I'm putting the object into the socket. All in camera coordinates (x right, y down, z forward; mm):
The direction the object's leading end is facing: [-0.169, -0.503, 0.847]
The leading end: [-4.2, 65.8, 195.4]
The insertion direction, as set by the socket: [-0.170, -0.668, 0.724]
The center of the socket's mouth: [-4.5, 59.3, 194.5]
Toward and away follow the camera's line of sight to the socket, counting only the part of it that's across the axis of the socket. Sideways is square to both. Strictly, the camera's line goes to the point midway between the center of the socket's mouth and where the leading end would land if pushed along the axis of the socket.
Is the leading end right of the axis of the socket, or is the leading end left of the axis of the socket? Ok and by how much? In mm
1 mm left

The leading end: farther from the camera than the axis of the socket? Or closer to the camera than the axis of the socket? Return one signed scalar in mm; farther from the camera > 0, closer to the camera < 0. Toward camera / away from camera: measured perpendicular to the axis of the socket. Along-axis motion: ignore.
5

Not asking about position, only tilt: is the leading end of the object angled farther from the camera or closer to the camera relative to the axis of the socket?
Farther
